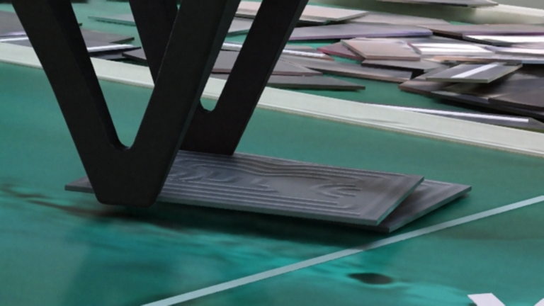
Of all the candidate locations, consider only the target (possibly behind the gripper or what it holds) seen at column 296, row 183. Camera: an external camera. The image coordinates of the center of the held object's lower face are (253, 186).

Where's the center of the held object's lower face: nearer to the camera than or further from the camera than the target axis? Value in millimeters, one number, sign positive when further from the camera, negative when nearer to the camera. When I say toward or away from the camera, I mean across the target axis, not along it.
-22
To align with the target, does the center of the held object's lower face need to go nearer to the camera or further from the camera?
further
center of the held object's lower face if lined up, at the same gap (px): (297, 174)
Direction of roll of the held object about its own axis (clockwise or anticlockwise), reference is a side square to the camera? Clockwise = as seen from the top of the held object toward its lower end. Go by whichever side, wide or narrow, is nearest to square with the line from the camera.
clockwise
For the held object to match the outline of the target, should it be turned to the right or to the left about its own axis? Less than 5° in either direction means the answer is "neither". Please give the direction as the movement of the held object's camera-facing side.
left
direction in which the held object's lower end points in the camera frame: [-0.07, 0.98, 0.16]
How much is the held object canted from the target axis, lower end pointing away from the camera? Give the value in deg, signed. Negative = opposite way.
-0.7
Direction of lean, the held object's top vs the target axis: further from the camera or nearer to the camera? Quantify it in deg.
further, 0.7°
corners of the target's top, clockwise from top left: (107, 182), (218, 147), (473, 185), (390, 227)
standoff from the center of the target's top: 3 mm
